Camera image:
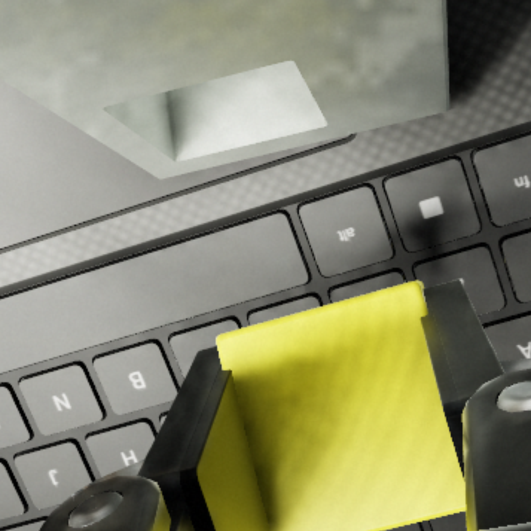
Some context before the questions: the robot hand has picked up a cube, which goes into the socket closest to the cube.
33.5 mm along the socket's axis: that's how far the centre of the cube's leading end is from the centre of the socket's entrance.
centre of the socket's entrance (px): [226, 117]
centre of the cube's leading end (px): [329, 304]
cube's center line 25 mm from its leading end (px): [373, 470]
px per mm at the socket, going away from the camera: 2.2
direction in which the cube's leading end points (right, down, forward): [-0.26, -0.94, 0.20]
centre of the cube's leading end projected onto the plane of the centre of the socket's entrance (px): [291, 106]

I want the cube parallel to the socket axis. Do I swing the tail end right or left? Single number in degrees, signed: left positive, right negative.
5

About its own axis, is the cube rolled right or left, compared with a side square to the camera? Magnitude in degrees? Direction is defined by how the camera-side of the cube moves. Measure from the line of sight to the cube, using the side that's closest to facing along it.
left, 8°

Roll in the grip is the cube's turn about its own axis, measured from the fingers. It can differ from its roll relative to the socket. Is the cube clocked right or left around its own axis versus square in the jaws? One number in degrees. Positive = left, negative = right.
1

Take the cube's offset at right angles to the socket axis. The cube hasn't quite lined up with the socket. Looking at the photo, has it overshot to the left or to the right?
It has overshot to the right.

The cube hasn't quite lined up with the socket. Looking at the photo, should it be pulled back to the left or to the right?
It should be pulled back to the left.

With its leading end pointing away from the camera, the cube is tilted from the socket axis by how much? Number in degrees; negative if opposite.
-6
